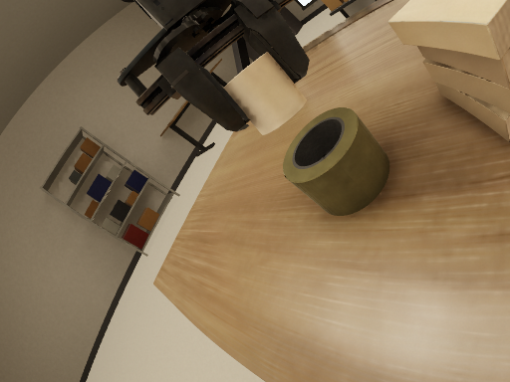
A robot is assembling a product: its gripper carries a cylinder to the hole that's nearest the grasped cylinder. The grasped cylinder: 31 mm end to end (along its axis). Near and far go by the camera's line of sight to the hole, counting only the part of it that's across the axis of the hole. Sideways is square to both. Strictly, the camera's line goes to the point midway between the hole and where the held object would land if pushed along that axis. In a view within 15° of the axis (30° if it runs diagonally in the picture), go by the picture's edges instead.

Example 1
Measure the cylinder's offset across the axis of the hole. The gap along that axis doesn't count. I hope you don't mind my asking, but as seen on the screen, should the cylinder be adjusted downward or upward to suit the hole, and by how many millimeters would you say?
Upward, 2.6 mm
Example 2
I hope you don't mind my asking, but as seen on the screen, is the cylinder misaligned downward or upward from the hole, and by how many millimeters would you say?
Downward, 2.6 mm
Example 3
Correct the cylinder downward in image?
No
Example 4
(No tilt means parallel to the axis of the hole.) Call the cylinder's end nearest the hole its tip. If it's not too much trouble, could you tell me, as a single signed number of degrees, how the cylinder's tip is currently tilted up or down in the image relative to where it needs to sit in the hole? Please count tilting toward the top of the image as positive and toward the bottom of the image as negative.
-8°
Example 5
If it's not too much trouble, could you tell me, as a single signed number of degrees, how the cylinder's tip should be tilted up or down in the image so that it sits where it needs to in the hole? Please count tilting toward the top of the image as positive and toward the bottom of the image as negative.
+8°
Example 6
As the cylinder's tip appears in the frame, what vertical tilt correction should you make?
Tip tilted up
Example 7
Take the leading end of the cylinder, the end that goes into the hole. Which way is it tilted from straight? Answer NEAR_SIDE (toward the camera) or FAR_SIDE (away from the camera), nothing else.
NEAR_SIDE
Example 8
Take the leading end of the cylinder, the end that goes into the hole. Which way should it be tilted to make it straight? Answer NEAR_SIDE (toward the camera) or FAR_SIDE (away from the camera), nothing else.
FAR_SIDE
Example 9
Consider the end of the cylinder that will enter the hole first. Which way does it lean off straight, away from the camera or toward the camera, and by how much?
Toward the camera, 9°
